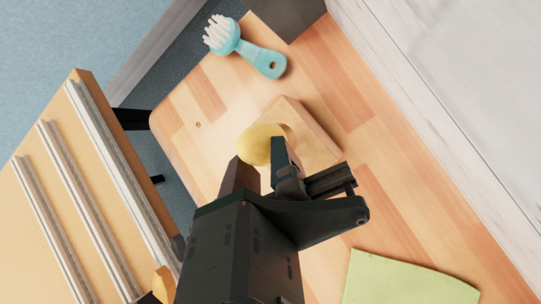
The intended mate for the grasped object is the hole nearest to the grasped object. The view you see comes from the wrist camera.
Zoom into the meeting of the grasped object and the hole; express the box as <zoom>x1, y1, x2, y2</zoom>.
<zoom>200, 90, 320, 210</zoom>
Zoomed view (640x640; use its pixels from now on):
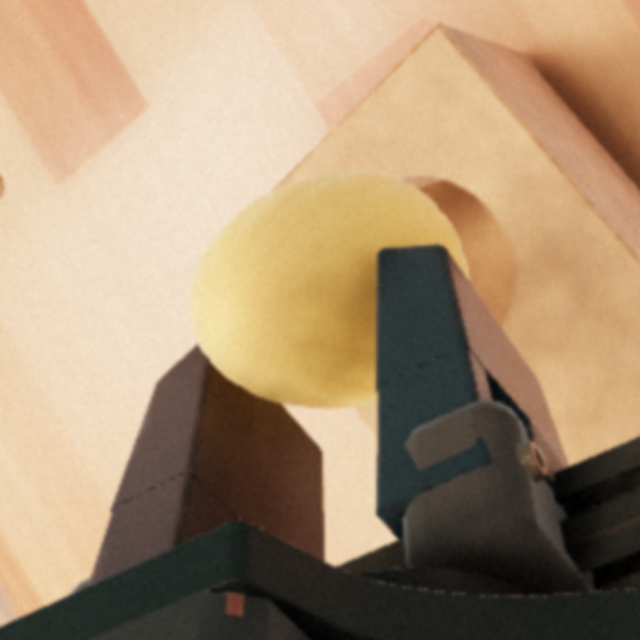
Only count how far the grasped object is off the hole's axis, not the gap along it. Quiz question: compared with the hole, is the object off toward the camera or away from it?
Toward it
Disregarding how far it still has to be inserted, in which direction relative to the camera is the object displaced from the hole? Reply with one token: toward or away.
toward
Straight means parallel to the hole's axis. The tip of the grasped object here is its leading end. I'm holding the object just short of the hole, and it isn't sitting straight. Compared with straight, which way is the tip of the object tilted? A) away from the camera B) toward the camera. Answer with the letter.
A
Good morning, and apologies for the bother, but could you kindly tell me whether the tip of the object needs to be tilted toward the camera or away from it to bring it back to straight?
Toward
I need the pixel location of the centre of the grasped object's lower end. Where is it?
(358, 286)
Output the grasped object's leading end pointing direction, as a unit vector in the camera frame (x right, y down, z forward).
[0.32, -0.09, 0.94]
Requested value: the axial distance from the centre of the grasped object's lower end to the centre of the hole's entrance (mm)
32.0 mm
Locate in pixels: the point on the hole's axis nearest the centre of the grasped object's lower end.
(339, 291)
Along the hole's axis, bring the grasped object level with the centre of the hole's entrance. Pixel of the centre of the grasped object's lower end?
(433, 273)
